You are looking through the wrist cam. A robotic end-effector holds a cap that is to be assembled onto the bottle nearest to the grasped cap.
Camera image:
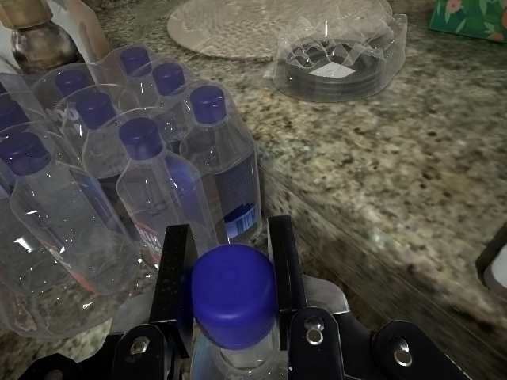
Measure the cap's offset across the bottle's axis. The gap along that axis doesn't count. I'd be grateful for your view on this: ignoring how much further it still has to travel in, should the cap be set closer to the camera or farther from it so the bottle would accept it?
farther

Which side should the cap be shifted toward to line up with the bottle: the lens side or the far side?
the far side

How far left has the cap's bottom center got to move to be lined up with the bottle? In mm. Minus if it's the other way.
0

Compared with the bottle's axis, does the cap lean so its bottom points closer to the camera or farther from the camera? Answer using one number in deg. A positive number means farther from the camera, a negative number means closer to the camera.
-3

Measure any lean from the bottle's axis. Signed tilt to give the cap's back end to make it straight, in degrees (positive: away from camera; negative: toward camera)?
-3°

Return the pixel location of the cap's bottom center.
(237, 307)

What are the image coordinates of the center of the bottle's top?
(242, 324)

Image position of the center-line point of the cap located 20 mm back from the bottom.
(229, 276)

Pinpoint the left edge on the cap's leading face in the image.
(196, 319)

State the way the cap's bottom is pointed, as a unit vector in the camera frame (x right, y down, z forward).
[0.08, 0.73, 0.68]

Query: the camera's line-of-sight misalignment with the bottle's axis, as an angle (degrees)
22 degrees

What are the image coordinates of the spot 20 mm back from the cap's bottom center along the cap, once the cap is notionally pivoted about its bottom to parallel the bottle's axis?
(230, 280)

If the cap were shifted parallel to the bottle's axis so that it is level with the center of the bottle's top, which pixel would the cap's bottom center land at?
(242, 328)
